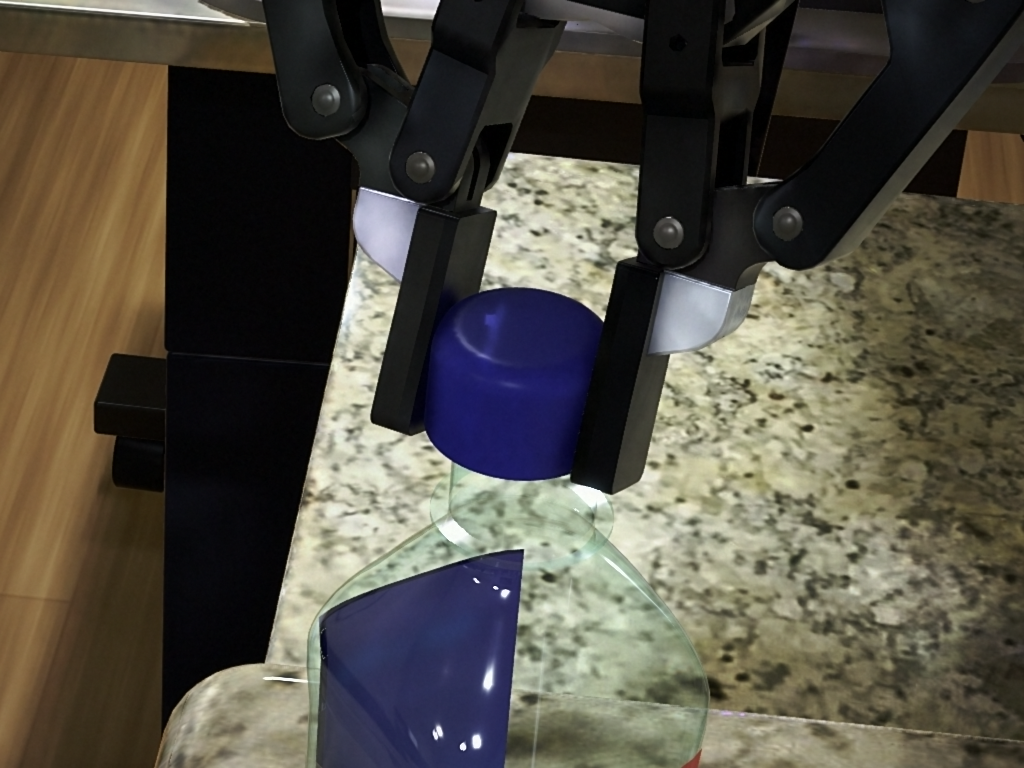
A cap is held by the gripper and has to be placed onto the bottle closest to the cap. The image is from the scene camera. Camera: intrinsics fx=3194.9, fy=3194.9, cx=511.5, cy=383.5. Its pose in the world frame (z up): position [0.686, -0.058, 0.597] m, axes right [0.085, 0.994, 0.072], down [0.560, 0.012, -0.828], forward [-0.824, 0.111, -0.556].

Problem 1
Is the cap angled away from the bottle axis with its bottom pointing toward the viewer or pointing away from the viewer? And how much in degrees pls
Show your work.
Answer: If it were straight, the cap would be seen about 55° from end-on
It's seen about 54° from end-on
Its back end leans 55 - 54 = 1° toward the viewer, so its bottom points away from the viewer
Final answer: Away, 1°
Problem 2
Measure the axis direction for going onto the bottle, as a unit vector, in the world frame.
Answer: [0.00, 0.00, -1.00]
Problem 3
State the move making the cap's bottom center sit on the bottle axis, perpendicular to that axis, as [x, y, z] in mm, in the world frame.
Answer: [-1.2, 2.4, 0.0]
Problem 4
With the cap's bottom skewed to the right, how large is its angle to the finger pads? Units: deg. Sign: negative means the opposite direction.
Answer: 0
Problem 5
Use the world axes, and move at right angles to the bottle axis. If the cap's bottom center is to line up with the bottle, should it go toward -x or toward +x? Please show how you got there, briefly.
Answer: Move to the right ≈ 2.2 mm, along [0.14, 0.99, 0.00]
Move away from the viewer ≈ 1.5 mm, along [-0.99, 0.14, 0.00]
x: 2.2 × 0.14 + 1.5 × -0.99 = -1.2 mm
Final answer: -x
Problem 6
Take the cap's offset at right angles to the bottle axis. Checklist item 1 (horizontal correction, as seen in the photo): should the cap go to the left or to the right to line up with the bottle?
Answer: Right
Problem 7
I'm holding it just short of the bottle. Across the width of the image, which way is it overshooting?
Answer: To the left.
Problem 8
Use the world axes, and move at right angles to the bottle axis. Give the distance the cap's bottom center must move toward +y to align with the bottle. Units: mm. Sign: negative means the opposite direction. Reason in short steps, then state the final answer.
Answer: Move to the right ≈ 2.2 mm, along [0.14, 0.99, 0.00]
Move away from the viewer ≈ 1.5 mm, along [-0.99, 0.14, 0.00]
y: 2.2 × 0.99 + 1.5 × 0.14 = 2.4 mm
Final answer: +2.4
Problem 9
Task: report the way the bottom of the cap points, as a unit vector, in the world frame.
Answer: [-0.02, 0.00, -1.00]
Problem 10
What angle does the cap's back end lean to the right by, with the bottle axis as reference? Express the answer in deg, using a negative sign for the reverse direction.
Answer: 0
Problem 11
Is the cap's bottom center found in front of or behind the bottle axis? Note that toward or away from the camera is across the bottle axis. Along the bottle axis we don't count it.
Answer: In front
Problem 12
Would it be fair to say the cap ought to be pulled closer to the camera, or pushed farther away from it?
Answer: pushed
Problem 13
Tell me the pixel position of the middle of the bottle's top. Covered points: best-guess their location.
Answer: [528, 443]
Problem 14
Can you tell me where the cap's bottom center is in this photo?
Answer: [516, 426]
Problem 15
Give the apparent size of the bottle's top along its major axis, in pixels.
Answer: 151 px
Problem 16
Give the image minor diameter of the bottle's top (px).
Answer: 86 px
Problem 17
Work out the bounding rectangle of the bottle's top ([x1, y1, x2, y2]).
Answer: [452, 400, 603, 488]
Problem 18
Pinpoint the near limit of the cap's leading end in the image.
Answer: [511, 482]
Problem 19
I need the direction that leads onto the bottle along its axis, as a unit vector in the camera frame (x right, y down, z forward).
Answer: [-0.07, 0.83, 0.56]
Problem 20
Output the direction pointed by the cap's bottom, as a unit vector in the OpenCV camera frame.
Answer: [-0.08, 0.82, 0.57]
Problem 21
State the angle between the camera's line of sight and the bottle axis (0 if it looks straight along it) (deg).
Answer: 55°
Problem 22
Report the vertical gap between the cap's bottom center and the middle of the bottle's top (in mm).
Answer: 4.3 mm
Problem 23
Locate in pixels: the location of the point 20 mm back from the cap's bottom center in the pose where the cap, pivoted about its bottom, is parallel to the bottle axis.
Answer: [525, 326]
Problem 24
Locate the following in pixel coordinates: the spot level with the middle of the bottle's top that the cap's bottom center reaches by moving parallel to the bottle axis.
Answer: [514, 447]
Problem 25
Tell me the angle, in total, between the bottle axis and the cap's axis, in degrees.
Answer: 1°
